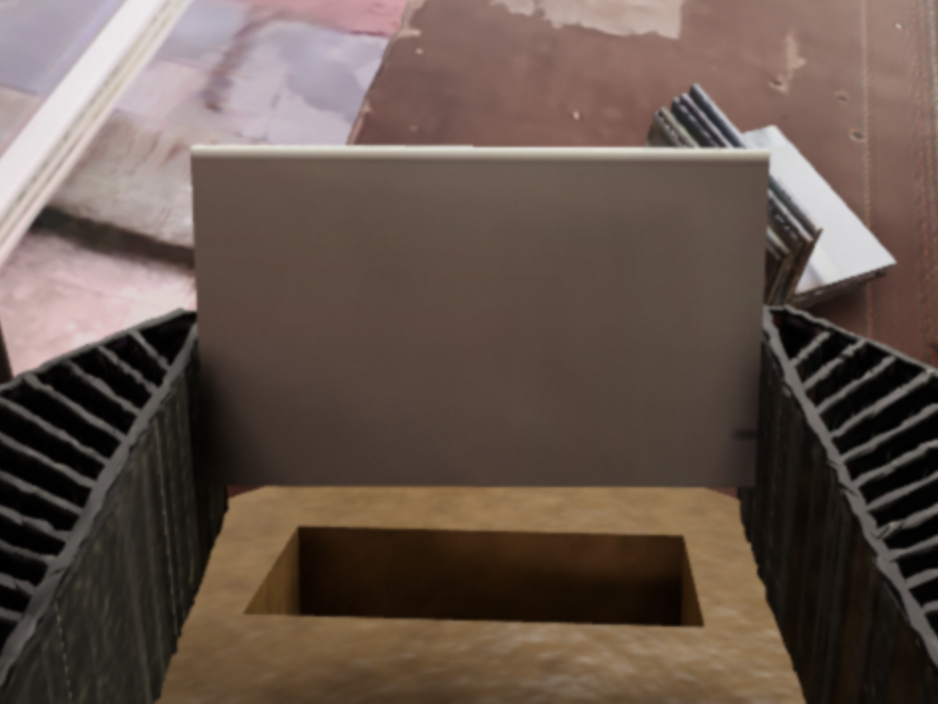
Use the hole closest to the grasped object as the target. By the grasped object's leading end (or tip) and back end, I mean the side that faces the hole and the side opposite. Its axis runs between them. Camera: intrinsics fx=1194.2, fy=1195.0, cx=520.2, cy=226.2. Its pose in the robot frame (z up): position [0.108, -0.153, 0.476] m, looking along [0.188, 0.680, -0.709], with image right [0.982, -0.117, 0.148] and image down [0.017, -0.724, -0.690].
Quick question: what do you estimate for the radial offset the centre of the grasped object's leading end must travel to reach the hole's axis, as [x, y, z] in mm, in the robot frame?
[4.2, 21.3, -17.5]
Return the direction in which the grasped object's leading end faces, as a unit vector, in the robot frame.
[0.04, -0.59, -0.81]
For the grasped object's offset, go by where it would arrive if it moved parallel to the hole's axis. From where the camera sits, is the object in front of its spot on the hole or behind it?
in front
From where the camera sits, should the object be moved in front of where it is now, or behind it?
behind
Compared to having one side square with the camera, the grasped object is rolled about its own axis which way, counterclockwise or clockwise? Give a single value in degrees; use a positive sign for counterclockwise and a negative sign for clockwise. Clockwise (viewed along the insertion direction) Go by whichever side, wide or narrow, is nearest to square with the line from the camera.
-1
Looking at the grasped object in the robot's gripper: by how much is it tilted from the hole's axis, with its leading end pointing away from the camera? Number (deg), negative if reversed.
+4
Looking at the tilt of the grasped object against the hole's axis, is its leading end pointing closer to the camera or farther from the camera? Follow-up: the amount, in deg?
4° farther
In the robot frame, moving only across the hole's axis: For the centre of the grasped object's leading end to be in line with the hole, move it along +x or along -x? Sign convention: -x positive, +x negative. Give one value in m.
-0.0042
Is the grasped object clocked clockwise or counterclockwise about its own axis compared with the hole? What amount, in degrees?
4° counterclockwise
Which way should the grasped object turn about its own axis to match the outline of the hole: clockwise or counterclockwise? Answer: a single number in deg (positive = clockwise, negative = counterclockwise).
+4
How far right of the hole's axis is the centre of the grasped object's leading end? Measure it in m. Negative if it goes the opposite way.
+0.0001
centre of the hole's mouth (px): (481, 571)
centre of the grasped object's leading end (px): (482, 438)
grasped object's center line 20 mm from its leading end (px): (483, 271)
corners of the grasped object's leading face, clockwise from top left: (259, 398), (707, 399), (754, 488), (203, 487)
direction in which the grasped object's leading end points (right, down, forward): [-0.01, 0.98, 0.18]
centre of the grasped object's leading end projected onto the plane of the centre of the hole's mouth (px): (481, 666)
